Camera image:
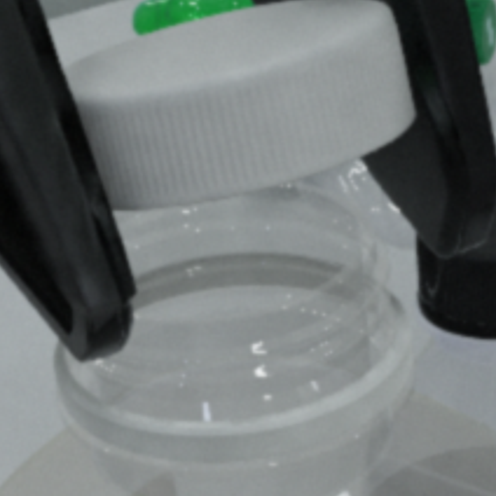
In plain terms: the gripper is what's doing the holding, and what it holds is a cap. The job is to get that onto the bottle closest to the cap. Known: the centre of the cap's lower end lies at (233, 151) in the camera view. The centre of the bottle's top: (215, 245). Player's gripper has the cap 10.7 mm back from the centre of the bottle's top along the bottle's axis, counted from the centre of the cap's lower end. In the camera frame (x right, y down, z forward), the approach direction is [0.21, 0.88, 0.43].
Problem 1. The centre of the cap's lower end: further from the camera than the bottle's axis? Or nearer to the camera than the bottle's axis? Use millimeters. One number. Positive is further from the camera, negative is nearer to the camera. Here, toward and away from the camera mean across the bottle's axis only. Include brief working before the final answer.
Bottom at (233, 151), bottle at (215, 245)
Gap along the axis ≈ 10.7 mm
Pushed straight on, it lands at (243, 236)
Its miss has a component of 5.0 px further from the camera
Scale that way ≈ 3.98 px/mm
Offset = 5.0 / 3.98 = 1.3 mm
So: 1.3

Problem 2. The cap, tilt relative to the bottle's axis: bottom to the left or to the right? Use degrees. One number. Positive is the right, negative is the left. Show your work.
Bottom at (233, 151)
10 mm back along its center line: (213, 64)
If it were straight, that would be at (223, 67)
The difference has a component of 9.0 px to the left
At about 9.4 px/mm, that's 9.0 / 9.4 = 1.0 mm
Its top leans asin(1.0 / 10) = 6° that way, so its bottom points to the right
So: 6

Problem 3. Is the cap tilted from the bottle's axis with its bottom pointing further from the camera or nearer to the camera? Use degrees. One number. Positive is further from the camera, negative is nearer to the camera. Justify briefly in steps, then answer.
If it were straight, the cap would be seen about 66° from end-on
It's seen about 77° from end-on
Its top leans 77 - 66 = 11° further from the camera, so its bottom points nearer to the camera
So: -11

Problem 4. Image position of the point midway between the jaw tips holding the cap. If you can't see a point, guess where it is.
(301, 215)

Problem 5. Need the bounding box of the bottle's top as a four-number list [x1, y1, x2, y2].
[62, 178, 375, 322]

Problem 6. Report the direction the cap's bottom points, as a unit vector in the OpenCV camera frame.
[0.27, 0.93, 0.24]
